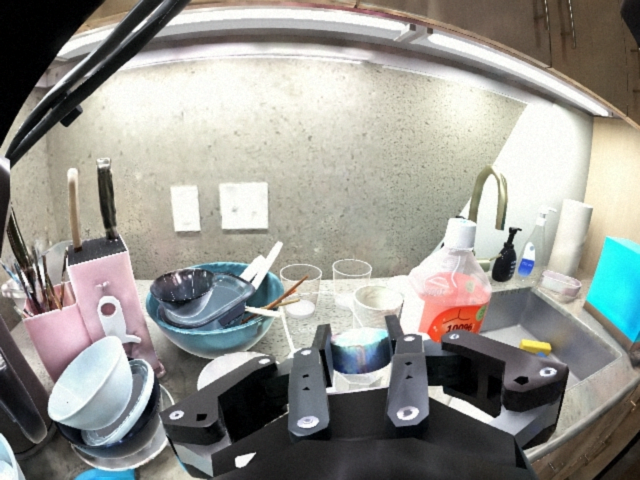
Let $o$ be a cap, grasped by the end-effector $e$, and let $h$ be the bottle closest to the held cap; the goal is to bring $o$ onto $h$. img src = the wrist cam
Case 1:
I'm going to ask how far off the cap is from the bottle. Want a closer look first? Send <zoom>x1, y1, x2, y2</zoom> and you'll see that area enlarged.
<zoom>310, 320, 420, 430</zoom>
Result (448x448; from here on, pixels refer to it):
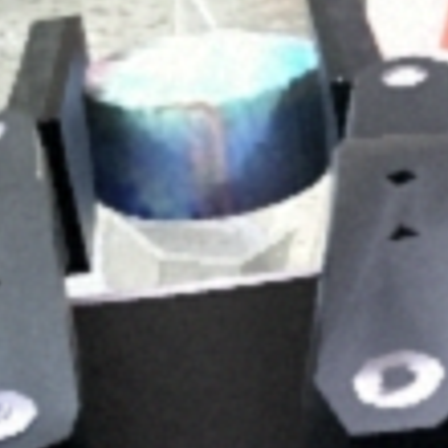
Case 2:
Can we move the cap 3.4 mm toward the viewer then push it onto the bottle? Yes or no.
No. That move goes the wrong way. Swing the cap's back end 14° to the right and 20° toward the viewer, pivoting on its leading end. Shift the cap 3.4 mm away from the viewer. Then push it straight on.
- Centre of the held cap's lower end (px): (210, 171)
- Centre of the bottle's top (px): (202, 196)
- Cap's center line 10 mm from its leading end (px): (202, 104)
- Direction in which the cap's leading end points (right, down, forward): [0.14, 0.99, -0.04]
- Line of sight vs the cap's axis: 68°
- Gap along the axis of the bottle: 8.2 mm
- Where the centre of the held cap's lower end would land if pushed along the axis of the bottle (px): (203, 213)
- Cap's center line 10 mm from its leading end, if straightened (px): (219, 117)
